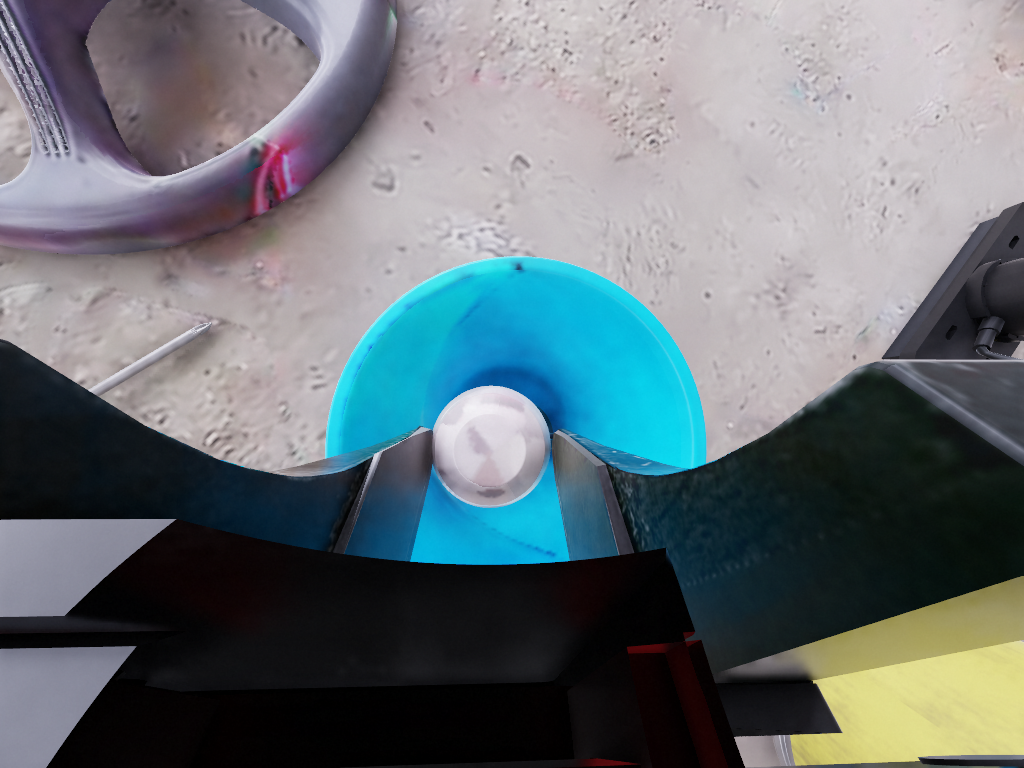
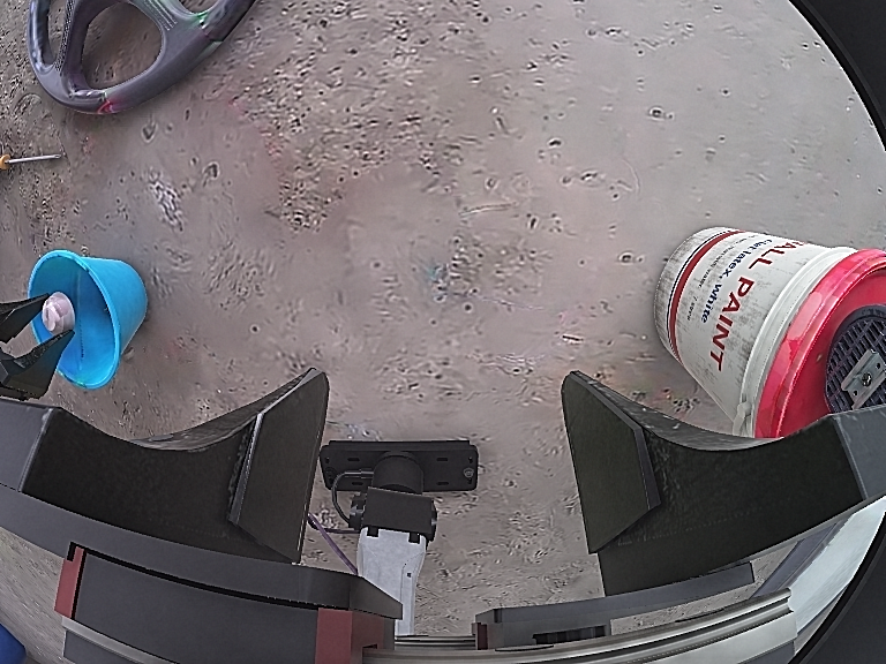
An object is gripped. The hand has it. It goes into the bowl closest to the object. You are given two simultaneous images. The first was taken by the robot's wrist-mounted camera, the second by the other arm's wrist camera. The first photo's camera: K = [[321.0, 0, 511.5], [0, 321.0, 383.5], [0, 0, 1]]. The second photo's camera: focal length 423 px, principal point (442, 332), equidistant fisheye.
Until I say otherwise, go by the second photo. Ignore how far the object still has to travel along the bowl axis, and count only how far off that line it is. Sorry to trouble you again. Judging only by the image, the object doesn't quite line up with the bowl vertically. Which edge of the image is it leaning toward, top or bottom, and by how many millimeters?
Top, 13 mm
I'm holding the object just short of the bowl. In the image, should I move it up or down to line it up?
down
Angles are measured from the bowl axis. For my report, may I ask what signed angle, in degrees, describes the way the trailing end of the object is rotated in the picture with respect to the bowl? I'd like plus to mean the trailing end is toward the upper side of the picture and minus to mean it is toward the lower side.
+4.5°
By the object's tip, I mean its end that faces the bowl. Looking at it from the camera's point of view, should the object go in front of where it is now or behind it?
front
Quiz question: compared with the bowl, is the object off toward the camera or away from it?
Away from it
